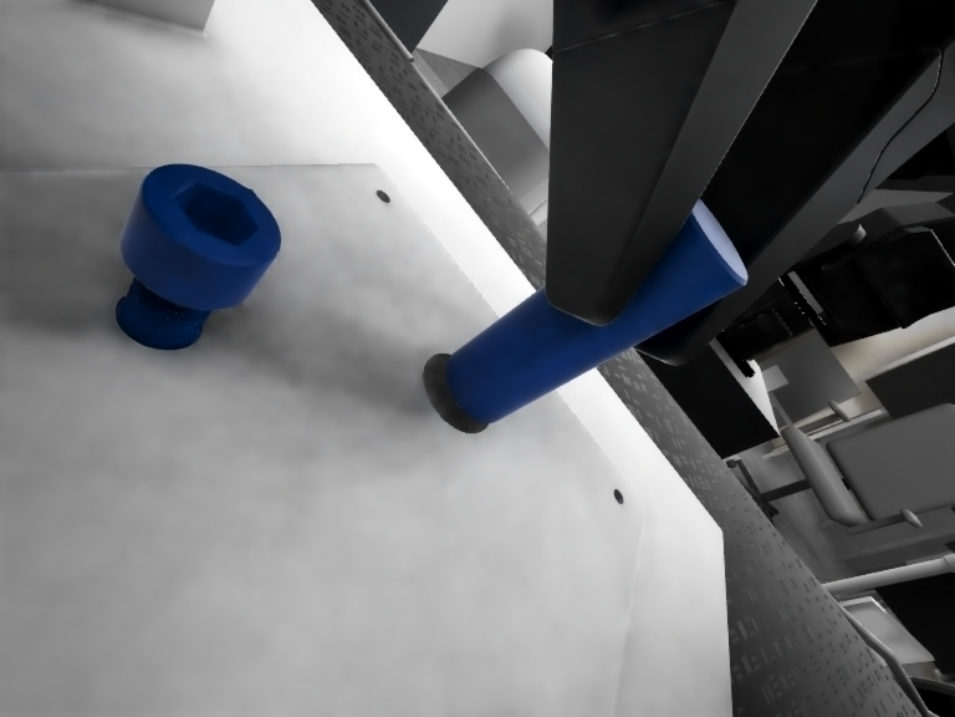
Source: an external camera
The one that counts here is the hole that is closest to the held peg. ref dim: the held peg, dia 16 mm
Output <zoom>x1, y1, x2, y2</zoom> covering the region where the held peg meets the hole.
<zoom>300, 130, 730, 560</zoom>
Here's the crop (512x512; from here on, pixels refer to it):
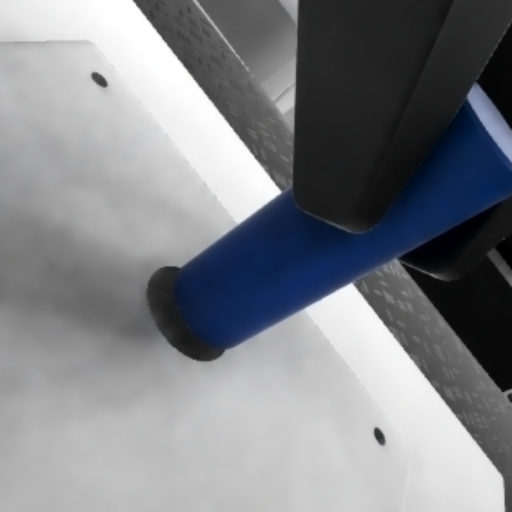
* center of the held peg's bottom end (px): (210, 305)
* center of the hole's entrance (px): (190, 311)
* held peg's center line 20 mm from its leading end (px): (299, 247)
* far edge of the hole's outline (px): (214, 294)
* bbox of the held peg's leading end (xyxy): [171, 263, 245, 350]
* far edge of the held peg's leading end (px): (233, 288)
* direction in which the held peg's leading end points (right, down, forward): [-0.65, 0.45, 0.61]
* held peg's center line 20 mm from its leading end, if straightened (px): (301, 241)
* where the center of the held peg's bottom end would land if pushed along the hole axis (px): (203, 309)
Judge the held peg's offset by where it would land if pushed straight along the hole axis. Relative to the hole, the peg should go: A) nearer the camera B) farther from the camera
A
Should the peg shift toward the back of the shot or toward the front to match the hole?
Toward the front
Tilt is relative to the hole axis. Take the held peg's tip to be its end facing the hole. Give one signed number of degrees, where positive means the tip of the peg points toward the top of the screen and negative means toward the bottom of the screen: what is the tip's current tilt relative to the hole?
2
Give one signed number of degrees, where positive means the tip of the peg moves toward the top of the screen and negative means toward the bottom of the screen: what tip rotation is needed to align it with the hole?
-2
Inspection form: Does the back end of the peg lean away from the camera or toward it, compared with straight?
The back end leans 5° toward the camera.
